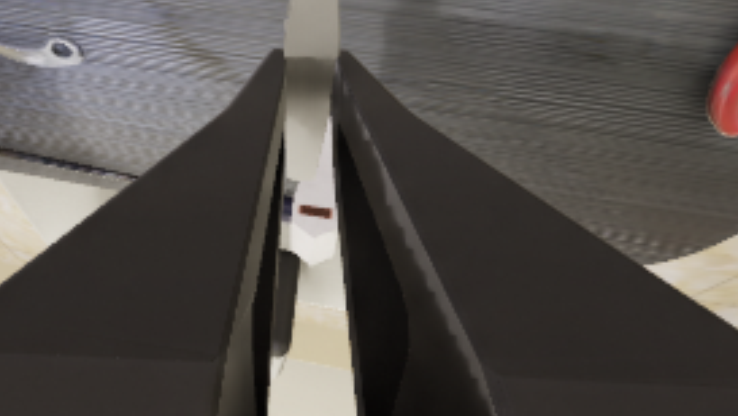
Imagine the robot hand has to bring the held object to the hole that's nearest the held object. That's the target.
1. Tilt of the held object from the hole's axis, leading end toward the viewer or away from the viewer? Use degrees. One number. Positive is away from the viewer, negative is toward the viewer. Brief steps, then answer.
If it were straight, the held object would be seen about 26° from end-on
It's seen about 21° from end-on
Its rear end leans 26 - 21 = 5° toward the viewer, so its leading end points away from the viewer
=> 5

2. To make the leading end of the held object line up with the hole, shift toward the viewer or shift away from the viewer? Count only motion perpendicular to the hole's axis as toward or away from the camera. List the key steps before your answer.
Leading end at (301, 177), hole at (315, 211)
Gap along the axis ≈ 29.9 mm
Pushed straight in, it lands at (300, 218)
Its miss has a component of 8.8 px toward the viewer
Scale that way ≈ 2.96 px/mm
Offset = 8.8 / 2.96 = 3.0 mm
=> away

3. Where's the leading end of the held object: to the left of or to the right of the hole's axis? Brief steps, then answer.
Leading end at (301, 177), hole at (315, 211)
Gap along the axis ≈ 29.9 mm
Pushed straight in, it lands at (300, 218)
Its miss has a component of 15.3 px to the left
Scale that way ≈ 3.01 px/mm
Offset = 15.3 / 3.01 = 5.1 mm
=> left

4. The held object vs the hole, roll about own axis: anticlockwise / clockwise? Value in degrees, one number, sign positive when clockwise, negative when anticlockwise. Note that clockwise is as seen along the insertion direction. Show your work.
Across its leading end, its midline runs from (288, 177) to (315, 178)
Matched to the hole, that would run from (288, 175) to (314, 179)
So it's rolled about 7° anticlockwise
=> -7

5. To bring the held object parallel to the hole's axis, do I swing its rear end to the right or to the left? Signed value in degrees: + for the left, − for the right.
1
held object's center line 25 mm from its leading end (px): (304, 140)
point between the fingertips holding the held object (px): (308, 73)
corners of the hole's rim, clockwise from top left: (301, 204), (331, 209), (330, 218), (300, 213)
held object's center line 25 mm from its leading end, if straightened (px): (303, 132)
